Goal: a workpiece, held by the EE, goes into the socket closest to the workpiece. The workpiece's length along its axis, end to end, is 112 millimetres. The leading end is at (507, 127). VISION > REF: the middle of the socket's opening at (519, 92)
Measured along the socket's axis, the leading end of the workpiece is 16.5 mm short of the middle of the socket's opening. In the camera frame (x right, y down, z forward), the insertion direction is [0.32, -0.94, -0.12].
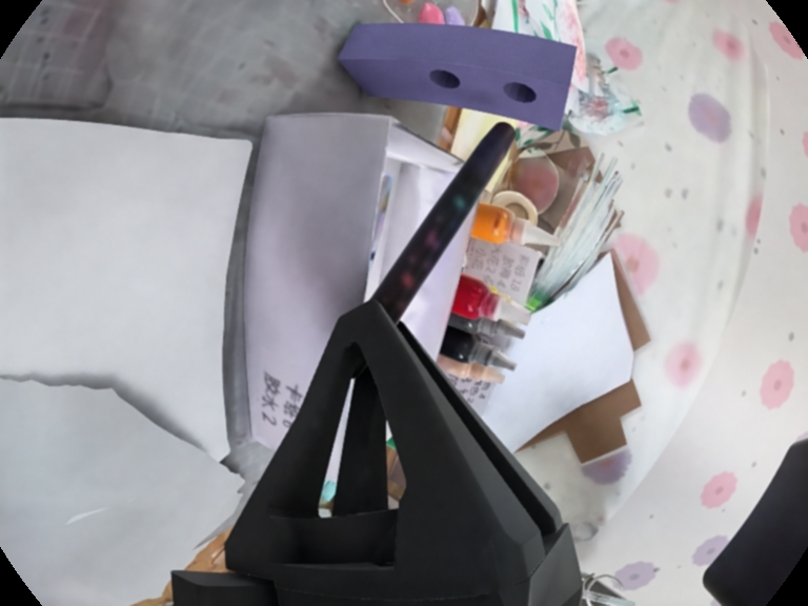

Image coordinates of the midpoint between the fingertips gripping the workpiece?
(371, 318)
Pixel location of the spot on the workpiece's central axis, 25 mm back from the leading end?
(479, 168)
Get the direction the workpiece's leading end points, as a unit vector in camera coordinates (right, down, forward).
[0.55, -0.83, 0.10]
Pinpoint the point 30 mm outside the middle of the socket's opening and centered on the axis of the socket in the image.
(502, 153)
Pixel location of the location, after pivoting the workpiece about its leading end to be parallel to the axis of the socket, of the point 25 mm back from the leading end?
(491, 181)
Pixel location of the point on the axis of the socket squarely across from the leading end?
(510, 124)
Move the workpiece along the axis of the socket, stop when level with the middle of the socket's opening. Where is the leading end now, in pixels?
(516, 96)
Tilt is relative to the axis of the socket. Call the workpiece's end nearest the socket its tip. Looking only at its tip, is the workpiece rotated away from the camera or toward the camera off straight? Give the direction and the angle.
Away from the camera, 15°
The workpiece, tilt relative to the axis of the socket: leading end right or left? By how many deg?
13 degrees right
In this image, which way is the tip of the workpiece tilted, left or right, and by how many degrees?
Right, 13 degrees
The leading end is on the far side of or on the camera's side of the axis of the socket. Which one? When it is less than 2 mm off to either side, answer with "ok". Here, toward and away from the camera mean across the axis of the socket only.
far side
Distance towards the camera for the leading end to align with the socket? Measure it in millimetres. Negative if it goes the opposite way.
+4
